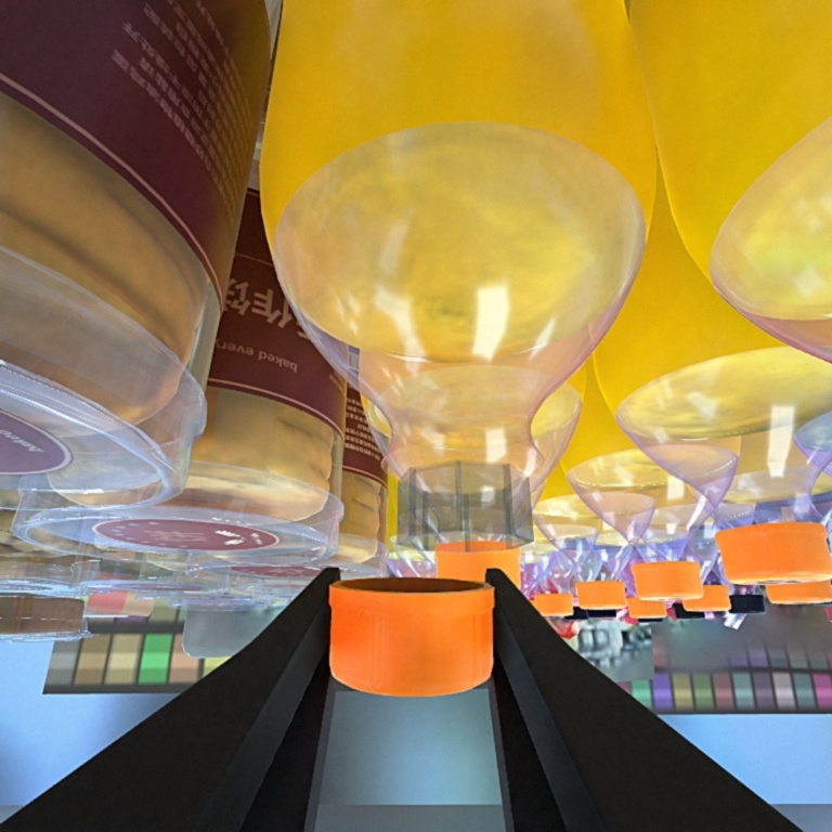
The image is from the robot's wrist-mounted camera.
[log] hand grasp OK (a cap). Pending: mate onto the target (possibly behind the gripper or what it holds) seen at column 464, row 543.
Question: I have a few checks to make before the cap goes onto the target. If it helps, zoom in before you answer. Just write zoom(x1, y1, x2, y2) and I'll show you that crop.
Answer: zoom(170, 390, 600, 820)
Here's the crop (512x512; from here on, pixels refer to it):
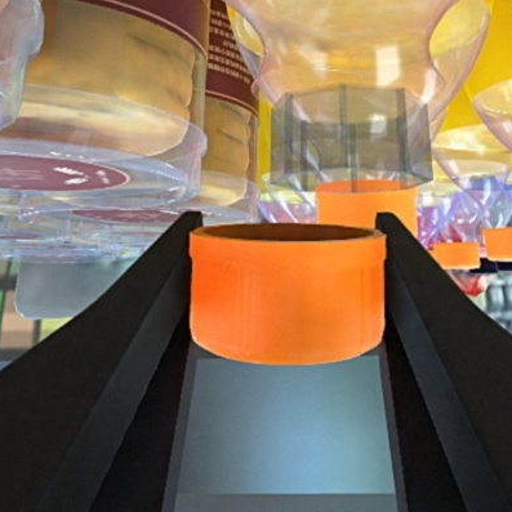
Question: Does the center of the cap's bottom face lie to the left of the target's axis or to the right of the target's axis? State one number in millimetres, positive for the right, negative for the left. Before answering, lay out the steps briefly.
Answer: Leading end at (288, 231), target at (350, 182)
Gap along the axis ≈ 7.3 mm
Pushed straight on, it lands at (288, 185)
Its miss has a component of 61.9 px to the left
Scale that way ≈ 6.11 px/mm
Offset = 61.9 / 6.11 = 10.1 mm
Answer: -10.1
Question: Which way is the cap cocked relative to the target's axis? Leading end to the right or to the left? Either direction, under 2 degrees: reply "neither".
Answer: neither
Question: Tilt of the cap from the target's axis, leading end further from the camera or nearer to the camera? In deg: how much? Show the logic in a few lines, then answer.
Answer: If it were straight, the cap would be seen about 85° from end-on
It's seen about 96° from end-on
Its tail end leans 96 - 85 = 11° further from the camera, so its leading end points nearer to the camera
Answer: Nearer, 11 degrees
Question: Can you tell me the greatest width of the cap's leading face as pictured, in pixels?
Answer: 197 px
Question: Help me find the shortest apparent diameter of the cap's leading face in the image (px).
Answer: 20 px
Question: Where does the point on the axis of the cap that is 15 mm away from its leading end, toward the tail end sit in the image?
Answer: (287, 331)
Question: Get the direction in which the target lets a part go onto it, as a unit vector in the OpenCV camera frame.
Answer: [0.00, -0.92, 0.38]
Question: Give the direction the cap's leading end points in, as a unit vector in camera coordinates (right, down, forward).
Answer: [0.01, -0.98, 0.21]
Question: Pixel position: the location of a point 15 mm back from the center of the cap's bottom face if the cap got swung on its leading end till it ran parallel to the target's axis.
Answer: (287, 333)
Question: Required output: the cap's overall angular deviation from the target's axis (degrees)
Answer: 11 degrees
